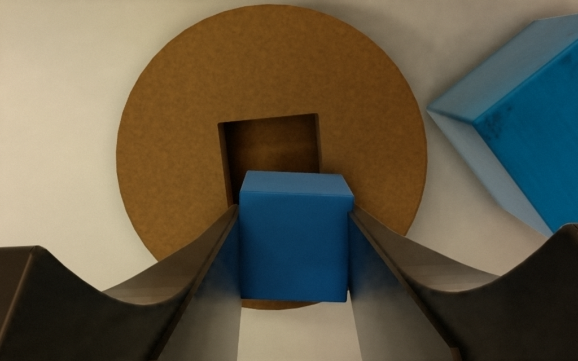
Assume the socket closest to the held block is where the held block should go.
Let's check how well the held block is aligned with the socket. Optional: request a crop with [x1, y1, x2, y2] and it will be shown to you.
[110, 20, 440, 350]
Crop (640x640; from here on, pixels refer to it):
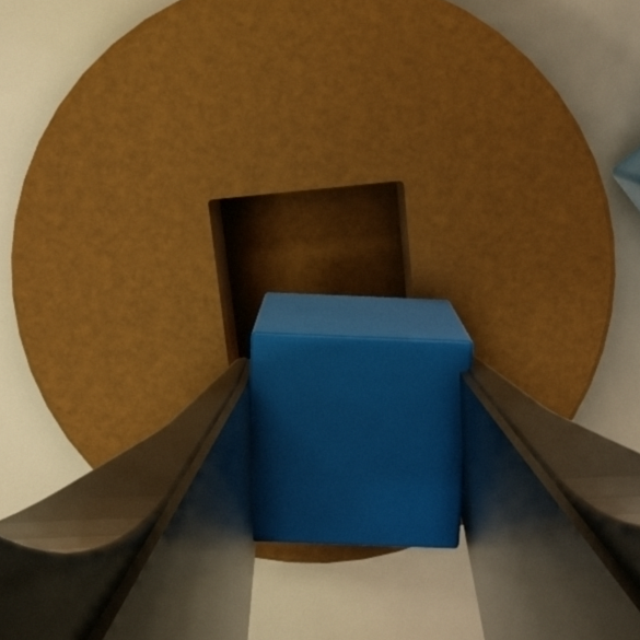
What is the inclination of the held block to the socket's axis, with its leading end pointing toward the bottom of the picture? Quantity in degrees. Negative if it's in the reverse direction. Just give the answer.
0.9
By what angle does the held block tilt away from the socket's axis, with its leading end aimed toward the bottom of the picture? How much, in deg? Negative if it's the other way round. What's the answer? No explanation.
0.9
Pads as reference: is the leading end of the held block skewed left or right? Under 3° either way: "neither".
neither
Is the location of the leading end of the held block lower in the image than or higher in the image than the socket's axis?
lower
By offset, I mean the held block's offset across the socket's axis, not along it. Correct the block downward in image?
No
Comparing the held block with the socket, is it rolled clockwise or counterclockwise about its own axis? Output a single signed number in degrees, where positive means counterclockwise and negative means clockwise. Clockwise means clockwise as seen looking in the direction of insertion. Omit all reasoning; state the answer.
-8.1
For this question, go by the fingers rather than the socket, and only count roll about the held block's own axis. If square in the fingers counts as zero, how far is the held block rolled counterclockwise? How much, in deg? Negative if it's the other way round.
-5.1
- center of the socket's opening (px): [315, 286]
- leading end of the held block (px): [353, 385]
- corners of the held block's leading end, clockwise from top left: [264, 291], [450, 299], [438, 475], [259, 468]
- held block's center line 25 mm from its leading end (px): [357, 435]
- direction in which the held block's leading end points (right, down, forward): [-0.01, -0.21, 0.98]
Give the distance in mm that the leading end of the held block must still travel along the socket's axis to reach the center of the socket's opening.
Hard to tell when looking along the axis: roughly 0 to 11 mm. A side view would settle it.
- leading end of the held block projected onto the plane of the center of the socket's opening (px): [353, 384]
